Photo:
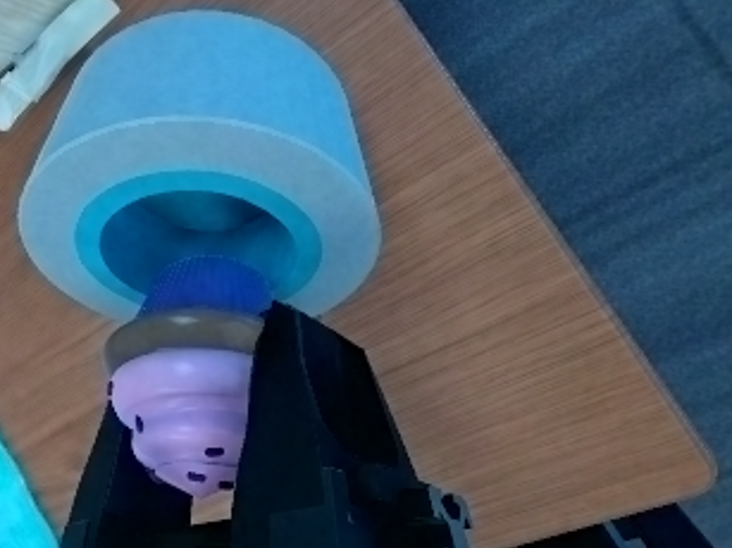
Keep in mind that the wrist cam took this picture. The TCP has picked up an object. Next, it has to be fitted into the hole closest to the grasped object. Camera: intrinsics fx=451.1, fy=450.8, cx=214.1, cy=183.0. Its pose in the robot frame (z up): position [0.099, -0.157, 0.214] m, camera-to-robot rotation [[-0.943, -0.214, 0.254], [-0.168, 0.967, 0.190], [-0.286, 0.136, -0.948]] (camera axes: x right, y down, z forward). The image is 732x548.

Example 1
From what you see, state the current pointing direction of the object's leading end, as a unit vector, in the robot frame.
[0.29, -0.55, -0.78]
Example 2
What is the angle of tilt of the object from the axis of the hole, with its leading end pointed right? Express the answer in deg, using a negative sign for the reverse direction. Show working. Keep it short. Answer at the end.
Leading end at (212, 284)
50 mm back along its center line: (201, 495)
If it were straight, that would be at (200, 496)
The difference has a component of 0.8 px right
At about 4.87 px/mm, that's 0.8 / 4.87 = 0.2 mm
Its tail end leans asin(0.2 / 50) = 0° that way
Answer: 0
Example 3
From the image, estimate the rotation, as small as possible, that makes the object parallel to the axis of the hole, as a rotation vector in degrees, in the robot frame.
[-1, 0, 0]
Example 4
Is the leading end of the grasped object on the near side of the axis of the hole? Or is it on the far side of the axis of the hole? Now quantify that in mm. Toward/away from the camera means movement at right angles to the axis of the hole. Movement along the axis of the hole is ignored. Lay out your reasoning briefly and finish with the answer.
Leading end at (212, 284), hole at (198, 258)
Gap along the axis ≈ 1.6 mm
Pushed straight in, it lands at (212, 280)
Its miss has a component of 20.9 px to the far side
Scale that way ≈ 2.02 px/mm
Offset = 20.9 / 2.02 = 10.3 mm
Answer: 10.3 mm to the far side
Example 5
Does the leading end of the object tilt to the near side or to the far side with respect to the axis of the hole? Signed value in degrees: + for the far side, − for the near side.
1
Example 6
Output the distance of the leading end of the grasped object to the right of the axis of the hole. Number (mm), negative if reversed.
4.3
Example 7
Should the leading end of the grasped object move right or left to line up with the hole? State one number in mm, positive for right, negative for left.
-4.3
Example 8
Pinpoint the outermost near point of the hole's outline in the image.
(201, 190)
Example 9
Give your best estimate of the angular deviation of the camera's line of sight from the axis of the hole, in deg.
55
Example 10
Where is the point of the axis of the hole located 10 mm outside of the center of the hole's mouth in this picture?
(195, 290)
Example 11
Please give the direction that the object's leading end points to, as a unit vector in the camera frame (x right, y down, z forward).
[0.04, -0.70, 0.71]
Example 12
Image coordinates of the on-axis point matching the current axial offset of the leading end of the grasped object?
(197, 262)
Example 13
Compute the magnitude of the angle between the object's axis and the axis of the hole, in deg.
1
